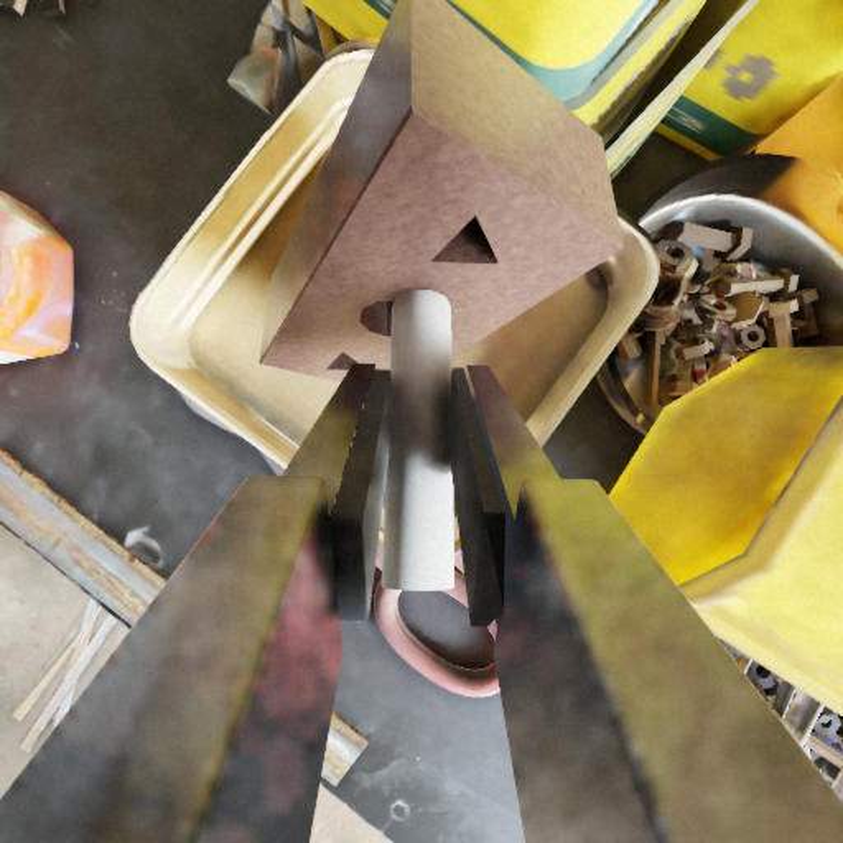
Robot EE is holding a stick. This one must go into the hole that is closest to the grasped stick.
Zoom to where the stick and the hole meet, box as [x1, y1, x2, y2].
[300, 240, 610, 550]
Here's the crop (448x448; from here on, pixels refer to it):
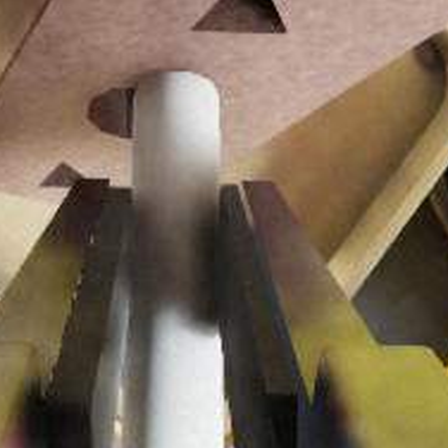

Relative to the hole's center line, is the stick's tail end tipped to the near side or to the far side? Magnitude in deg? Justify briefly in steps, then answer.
If it were straight, the stick would be seen about 56° from end-on
It's seen about 57° from end-on
Its tail end leans 57 - 56 = 1° to the far side, so its leading end points to the near side
Answer: far side, 1 degree

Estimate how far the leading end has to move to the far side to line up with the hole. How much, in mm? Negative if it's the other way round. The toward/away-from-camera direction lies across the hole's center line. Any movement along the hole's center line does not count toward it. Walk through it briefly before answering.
Leading end at (176, 96), hole at (134, 115)
Gap along the axis ≈ 0.7 mm
Pushed straight in, it lands at (176, 92)
Its miss has a component of 23.4 px to the near side
Scale that way ≈ 3.78 px/mm
Offset = 23.4 / 3.78 = 6.2 mm
Answer: 6.2

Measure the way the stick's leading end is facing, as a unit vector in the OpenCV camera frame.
[0.01, -0.96, 0.29]
